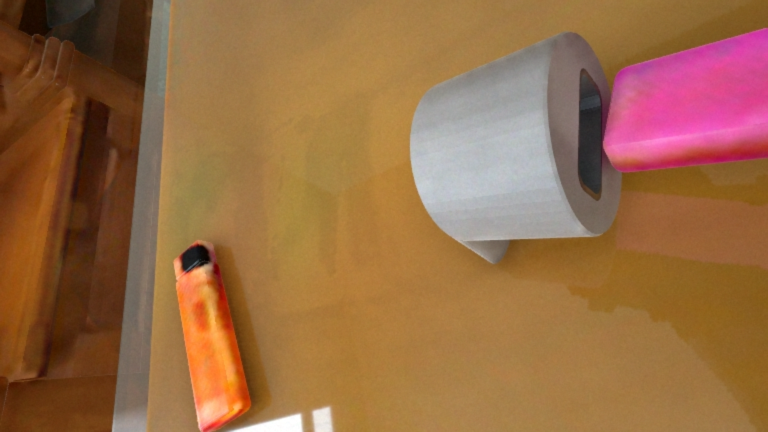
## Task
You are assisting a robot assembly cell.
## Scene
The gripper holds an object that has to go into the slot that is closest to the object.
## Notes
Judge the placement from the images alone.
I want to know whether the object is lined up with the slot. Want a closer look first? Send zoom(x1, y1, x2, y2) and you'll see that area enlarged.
zoom(478, 0, 768, 290)
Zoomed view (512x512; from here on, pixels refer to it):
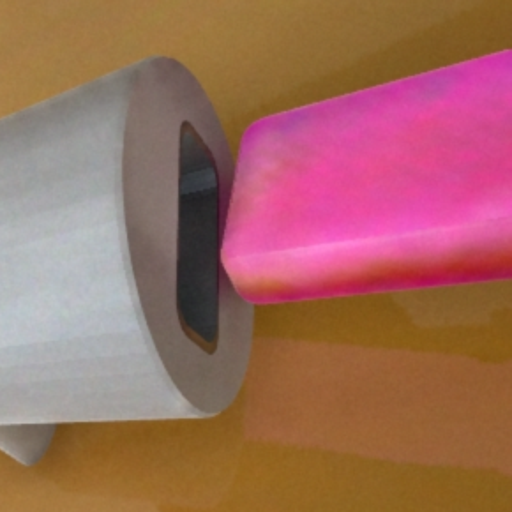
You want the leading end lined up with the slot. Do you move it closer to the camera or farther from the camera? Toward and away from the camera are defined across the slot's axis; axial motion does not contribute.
closer
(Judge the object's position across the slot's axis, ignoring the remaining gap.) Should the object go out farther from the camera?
No
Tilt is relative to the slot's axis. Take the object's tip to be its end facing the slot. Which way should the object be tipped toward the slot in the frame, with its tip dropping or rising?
dropping
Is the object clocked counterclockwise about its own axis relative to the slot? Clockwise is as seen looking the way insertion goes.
no
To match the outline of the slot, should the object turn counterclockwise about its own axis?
yes
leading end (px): (238,214)
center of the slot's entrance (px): (199,237)
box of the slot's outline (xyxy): [178, 122, 217, 349]
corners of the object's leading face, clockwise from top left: (237,118), (260,174), (238,312), (211,261)
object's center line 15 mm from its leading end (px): (395,184)
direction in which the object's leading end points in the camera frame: [-0.68, 0.03, 0.73]
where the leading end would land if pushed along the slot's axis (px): (220,218)
